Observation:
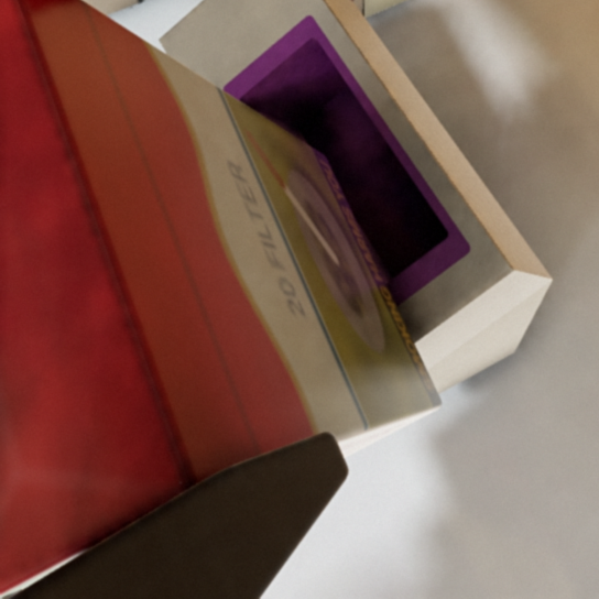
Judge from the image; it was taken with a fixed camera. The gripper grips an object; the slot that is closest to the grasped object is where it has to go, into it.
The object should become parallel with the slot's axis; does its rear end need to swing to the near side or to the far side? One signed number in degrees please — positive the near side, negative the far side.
-4
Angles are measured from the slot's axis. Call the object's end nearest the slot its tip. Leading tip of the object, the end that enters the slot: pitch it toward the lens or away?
Toward the lens
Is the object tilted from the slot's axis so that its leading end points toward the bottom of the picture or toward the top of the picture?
Down
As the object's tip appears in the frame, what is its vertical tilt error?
Tip tilted down
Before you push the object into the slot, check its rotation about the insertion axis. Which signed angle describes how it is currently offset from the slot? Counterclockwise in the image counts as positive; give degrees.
-7°
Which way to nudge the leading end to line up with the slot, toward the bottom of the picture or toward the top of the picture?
Up
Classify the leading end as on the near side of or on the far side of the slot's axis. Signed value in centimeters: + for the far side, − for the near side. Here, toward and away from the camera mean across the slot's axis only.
-1.12
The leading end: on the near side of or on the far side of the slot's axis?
Near side
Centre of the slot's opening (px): (336, 162)
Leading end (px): (333, 299)
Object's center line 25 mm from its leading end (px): (279, 290)
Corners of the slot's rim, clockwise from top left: (237, 99), (314, 35), (450, 235), (361, 302)
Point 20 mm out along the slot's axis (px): (292, 143)
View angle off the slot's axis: 28 deg
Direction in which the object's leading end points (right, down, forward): [0.25, 0.21, 0.95]
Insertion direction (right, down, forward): [0.33, 0.17, 0.93]
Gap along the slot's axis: 0.89 cm
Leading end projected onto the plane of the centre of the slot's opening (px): (351, 300)
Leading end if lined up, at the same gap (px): (318, 155)
